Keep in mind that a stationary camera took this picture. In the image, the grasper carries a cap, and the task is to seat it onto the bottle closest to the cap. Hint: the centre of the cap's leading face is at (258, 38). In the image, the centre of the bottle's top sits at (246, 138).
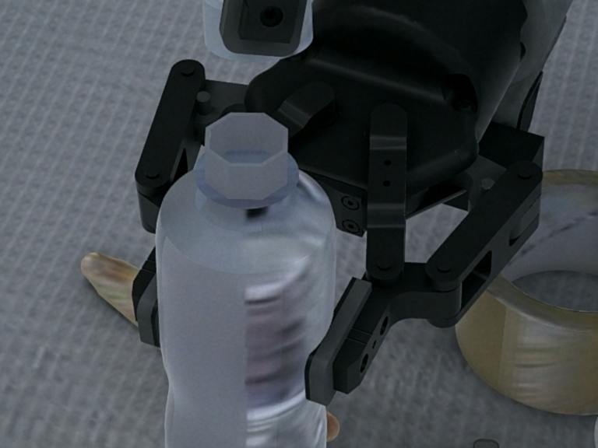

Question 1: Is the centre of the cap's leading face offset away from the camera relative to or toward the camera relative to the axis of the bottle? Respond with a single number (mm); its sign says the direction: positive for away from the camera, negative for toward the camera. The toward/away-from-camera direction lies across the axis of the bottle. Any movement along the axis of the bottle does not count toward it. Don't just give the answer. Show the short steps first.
Lower end at (258, 38), bottle at (246, 138)
Gap along the axis ≈ 26.3 mm
Pushed straight on, it lands at (258, 108)
Its miss has a component of 30.3 px away from the camera
Scale that way ≈ 2.17 px/mm
Offset = 30.3 / 2.17 = 14.0 mm
Answer: 14.0

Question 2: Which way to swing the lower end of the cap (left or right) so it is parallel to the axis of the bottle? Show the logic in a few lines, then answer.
Lower end at (258, 38)
10 mm back along its center line: (257, 7)
If it were straight, that would be at (259, 10)
The difference has a component of 1.9 px left
At about 3.48 px/mm, that's 1.9 / 3.48 = 0.5 mm
Its top leans asin(0.5 / 10) = 3° that way, so its lower end points right
Answer: left

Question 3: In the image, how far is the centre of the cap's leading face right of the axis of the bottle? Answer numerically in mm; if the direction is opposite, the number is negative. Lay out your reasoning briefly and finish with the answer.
Lower end at (258, 38), bottle at (246, 138)
Gap along the axis ≈ 26.3 mm
Pushed straight on, it lands at (258, 108)
Its miss has a component of 11.6 px right
Scale that way ≈ 3.38 px/mm
Offset = 11.6 / 3.38 = 3.4 mm
Answer: 3.4

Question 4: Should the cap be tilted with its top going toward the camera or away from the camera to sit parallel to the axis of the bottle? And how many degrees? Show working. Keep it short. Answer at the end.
If it were straight, the cap would be seen about 52° from end-on
It's seen about 65° from end-on
Its top leans 65 - 52 = 13° away from the camera, so its lower end points toward the camera
Answer: toward, 13°

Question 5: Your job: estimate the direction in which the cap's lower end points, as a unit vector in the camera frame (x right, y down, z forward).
[0.04, 0.86, 0.50]

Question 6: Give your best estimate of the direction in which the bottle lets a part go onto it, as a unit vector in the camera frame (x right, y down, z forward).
[-0.02, 0.74, 0.68]

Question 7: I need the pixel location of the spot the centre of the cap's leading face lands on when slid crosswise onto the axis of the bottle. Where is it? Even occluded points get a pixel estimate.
(246, 68)
